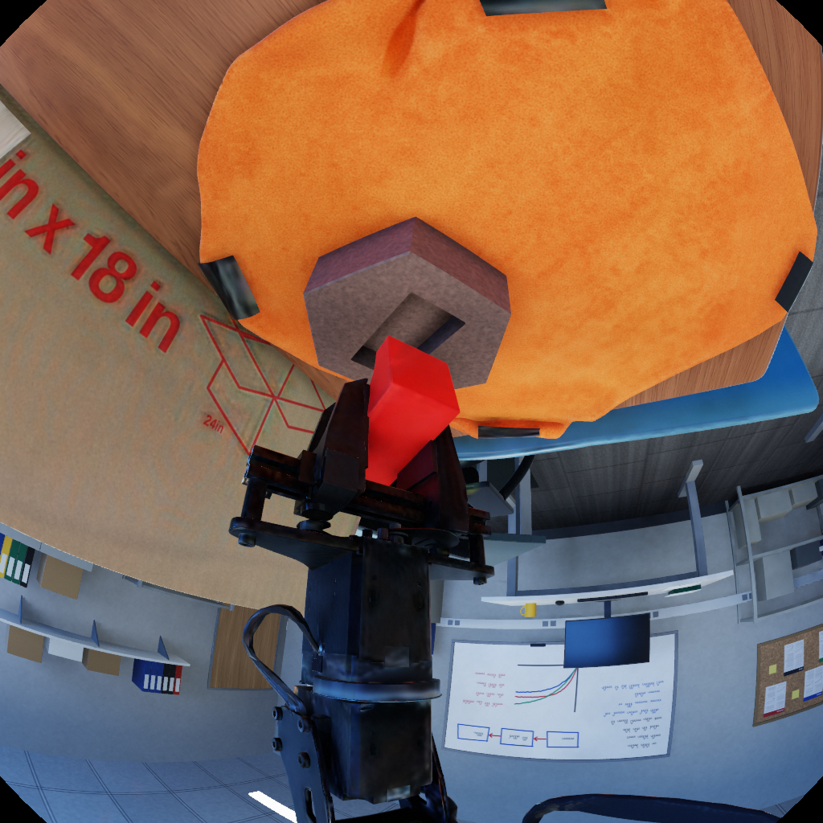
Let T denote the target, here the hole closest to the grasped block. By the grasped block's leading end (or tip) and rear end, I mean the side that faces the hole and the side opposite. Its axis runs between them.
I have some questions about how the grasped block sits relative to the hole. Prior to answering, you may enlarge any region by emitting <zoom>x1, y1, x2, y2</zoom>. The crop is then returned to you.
<zoom>230, 240, 550, 560</zoom>
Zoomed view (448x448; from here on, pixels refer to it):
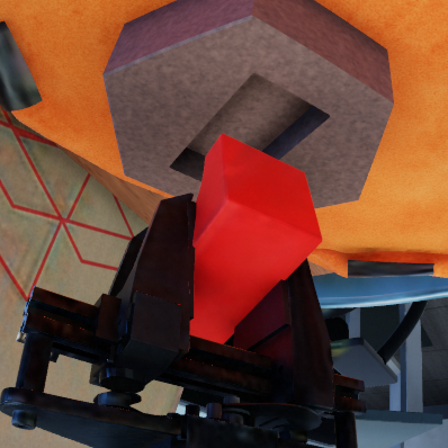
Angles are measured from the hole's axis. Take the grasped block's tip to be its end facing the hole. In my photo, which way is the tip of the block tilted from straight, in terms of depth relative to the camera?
Away from the camera
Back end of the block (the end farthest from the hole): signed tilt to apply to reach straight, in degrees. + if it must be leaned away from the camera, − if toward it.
16°
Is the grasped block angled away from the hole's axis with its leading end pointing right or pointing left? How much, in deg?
left, 8 degrees
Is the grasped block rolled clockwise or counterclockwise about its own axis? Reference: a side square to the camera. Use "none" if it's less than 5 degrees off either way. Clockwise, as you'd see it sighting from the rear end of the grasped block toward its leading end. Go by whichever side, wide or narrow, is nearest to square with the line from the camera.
clockwise
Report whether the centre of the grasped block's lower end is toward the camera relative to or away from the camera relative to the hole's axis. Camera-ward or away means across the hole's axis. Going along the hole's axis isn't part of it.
away
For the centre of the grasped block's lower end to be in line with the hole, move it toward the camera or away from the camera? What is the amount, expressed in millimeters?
toward, 2.1 mm
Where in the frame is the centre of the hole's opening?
(243, 142)
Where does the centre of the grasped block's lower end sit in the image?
(214, 219)
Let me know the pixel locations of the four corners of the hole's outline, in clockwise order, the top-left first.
(254, 72), (331, 116), (235, 197), (168, 167)
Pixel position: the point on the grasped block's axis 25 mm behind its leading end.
(218, 278)
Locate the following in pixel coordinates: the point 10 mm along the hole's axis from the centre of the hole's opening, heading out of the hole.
(240, 165)
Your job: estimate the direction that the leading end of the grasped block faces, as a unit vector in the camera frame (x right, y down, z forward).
[-0.09, -0.70, 0.71]
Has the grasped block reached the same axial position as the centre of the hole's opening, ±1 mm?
no
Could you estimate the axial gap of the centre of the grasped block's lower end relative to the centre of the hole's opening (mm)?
31.1 mm
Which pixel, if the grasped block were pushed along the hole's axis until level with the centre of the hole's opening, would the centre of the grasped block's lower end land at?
(226, 144)
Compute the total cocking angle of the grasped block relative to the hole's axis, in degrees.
18 degrees
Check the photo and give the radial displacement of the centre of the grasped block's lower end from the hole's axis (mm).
6.0 mm
